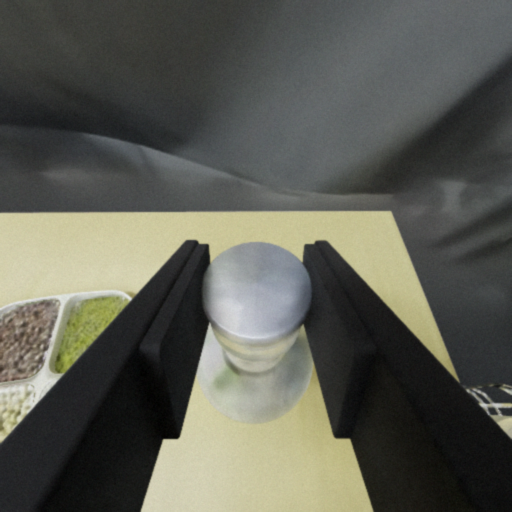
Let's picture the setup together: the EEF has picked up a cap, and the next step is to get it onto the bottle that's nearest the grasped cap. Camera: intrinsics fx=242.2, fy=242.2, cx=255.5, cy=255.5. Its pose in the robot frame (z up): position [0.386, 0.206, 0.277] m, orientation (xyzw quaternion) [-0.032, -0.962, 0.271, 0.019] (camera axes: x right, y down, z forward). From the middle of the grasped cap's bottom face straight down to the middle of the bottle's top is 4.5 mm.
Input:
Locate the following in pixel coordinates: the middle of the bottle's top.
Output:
(256, 321)
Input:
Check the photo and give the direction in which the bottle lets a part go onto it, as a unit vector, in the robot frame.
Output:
[0.00, 0.00, -1.00]
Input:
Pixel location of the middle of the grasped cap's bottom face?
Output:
(256, 316)
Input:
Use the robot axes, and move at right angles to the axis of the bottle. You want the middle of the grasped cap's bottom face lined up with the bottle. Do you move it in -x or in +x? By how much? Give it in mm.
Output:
-x, 0.2 mm
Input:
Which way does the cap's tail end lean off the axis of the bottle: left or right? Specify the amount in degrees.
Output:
left, 1°
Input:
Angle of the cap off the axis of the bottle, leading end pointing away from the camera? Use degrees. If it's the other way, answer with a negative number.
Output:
-4
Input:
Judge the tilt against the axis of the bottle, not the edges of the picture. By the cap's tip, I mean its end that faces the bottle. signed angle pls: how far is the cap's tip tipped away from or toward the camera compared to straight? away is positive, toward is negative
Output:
-4°
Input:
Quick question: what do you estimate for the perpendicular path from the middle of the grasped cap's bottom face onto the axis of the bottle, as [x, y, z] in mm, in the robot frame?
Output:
[-0.2, 0.3, 0.0]
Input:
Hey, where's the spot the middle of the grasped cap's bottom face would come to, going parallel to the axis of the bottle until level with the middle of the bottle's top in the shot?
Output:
(255, 320)
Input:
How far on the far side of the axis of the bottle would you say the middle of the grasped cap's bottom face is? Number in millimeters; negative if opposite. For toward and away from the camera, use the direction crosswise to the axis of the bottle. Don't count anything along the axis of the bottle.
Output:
+0.3
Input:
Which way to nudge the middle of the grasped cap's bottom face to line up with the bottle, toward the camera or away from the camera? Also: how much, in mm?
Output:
toward, 0.3 mm
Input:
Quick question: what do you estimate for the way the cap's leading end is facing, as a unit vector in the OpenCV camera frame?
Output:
[-0.01, 0.58, 0.81]
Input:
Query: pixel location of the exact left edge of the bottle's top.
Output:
(217, 318)
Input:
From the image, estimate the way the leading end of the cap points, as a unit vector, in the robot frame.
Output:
[-0.01, 0.07, -1.00]
